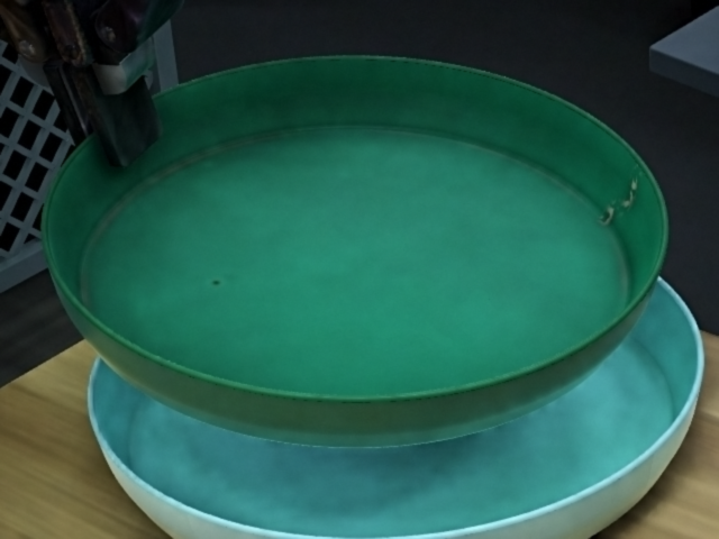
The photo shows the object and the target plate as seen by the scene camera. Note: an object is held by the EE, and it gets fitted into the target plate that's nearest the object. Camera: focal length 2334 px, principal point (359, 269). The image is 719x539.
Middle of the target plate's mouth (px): (393, 357)
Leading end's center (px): (354, 274)
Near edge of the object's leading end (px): (366, 452)
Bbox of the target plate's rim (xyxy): [93, 214, 697, 536]
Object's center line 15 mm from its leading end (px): (354, 232)
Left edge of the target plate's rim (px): (93, 385)
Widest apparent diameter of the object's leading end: 561 px
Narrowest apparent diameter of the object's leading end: 321 px
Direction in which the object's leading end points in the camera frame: [-0.01, 0.83, 0.56]
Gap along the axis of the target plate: 24.2 mm
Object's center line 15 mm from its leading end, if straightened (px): (350, 230)
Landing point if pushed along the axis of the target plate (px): (361, 344)
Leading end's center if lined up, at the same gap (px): (387, 287)
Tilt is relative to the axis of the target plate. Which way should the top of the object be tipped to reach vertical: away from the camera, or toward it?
away
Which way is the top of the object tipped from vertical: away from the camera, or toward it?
toward
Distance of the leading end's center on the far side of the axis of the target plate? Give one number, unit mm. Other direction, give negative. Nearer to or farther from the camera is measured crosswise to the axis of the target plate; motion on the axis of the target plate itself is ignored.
9.5
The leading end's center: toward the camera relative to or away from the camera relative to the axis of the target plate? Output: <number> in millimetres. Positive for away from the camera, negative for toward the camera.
9.5
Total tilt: 7 degrees
